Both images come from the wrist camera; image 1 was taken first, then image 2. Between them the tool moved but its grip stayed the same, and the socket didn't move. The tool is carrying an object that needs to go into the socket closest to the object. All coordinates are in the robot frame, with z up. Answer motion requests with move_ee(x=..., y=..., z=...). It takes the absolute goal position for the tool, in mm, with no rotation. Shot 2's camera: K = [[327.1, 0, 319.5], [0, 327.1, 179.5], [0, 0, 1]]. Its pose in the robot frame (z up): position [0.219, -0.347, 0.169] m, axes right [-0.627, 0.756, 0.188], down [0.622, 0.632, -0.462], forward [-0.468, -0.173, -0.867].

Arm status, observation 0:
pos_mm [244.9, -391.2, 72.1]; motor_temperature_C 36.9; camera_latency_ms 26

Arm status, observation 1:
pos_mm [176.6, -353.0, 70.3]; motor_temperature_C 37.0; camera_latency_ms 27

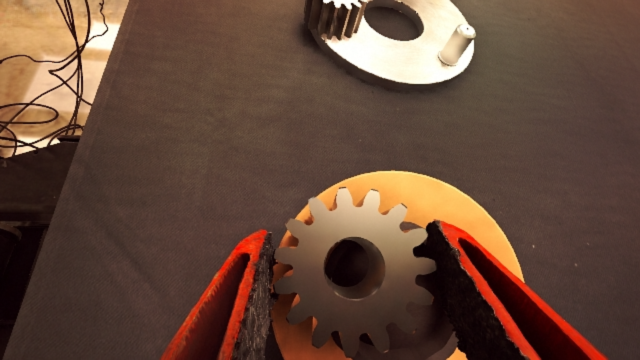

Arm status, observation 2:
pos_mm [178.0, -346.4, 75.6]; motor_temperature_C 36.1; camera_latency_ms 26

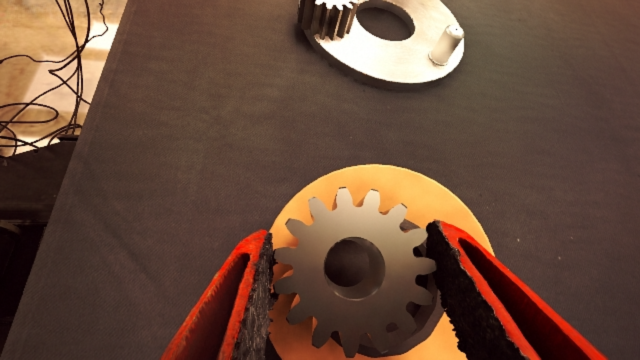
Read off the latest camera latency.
26 ms

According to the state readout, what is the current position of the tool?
[178.0, -346.4, 75.6]
